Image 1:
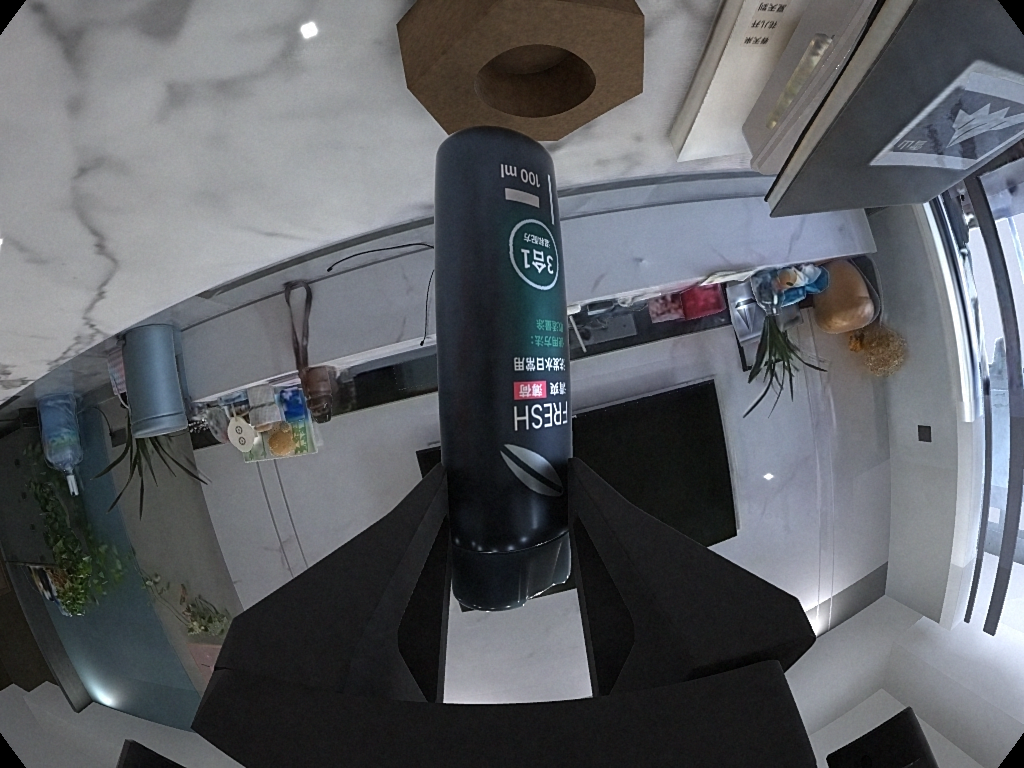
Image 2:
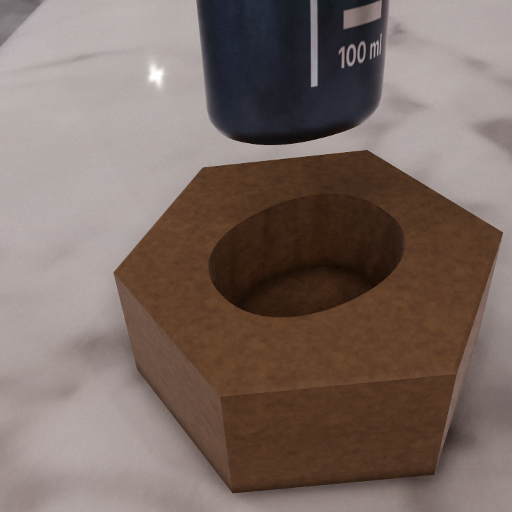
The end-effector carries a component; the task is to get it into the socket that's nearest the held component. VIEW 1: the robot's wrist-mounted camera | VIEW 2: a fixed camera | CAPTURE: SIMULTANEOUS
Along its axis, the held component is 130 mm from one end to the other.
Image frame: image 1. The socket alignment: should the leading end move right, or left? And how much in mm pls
19 mm right

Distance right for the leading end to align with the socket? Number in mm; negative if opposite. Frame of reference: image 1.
19

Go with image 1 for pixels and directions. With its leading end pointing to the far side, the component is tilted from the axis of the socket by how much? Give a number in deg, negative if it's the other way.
2

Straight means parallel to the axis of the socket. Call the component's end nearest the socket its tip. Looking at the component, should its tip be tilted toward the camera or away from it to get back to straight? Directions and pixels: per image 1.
toward

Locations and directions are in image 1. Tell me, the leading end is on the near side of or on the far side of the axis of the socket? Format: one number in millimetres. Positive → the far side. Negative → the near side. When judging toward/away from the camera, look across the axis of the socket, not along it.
1
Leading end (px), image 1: x=496, y=150
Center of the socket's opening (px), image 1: x=538, y=84
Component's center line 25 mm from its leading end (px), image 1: x=499, y=223
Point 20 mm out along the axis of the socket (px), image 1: x=554, y=132
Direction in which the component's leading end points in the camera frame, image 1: [-0.04, -1.00, 0.00]
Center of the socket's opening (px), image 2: x=306, y=250
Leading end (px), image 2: x=294, y=120
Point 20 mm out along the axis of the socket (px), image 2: x=306, y=170
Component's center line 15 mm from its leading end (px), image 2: x=295, y=48
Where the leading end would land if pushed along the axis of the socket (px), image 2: x=294, y=197
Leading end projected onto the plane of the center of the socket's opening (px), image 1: x=482, y=102
